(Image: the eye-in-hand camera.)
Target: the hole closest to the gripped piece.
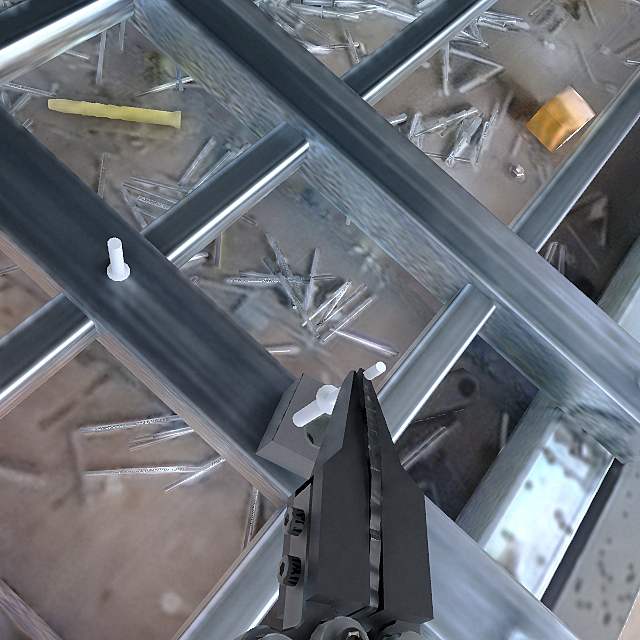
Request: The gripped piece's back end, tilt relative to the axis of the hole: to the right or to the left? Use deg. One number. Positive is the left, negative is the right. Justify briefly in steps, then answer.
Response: Leading end at [299, 419]
50 mm back along its center line: [372, 371]
If it were straight, that would be at [346, 382]
The difference has a component of 27.3 px to the right
At about 3.8 px/mm, that's 27.3 / 3.8 = 7.2 mm
Its back end leans asin(7.2 / 50) = 8° that way, so its leading end points to the left
So: -8

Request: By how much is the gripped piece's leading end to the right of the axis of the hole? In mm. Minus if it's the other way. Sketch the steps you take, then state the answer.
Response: Leading end at [299, 419], hole at [321, 430]
Gap along the axis ≈ 9.4 mm
Pushed straight in, it lands at [292, 424]
Its miss has a component of 28.7 px to the left
Scale that way ≈ 2.82 px/mm
Offset = 28.7 / 2.82 = 10.2 mm
So: -10.2

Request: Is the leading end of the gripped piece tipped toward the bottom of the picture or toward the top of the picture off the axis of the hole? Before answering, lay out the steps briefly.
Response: Leading end at [299, 419]
50 mm back along its center line: [372, 371]
If it were straight, that would be at [346, 382]
The difference has a component of 13.6 px toward the top of the picture
At about 3.89 px/mm, that's 13.6 / 3.89 = 3.5 mm
Its back end leans asin(3.5 / 50) = 4° that way, so its leading end points toward the bottom of the picture
So: Down

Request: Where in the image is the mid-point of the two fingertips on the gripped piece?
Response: [355, 368]

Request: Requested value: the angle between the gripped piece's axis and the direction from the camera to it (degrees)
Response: 26°

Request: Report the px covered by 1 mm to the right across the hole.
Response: 2.8

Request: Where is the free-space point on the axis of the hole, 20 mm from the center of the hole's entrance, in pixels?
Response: [338, 420]

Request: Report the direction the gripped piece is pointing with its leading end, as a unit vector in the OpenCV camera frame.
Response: [-0.40, 0.39, 0.83]

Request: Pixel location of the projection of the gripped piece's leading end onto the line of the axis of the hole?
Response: [329, 426]

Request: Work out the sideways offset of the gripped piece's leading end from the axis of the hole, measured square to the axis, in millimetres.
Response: 10.3 mm

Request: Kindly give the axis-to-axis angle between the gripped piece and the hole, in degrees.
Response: 9°
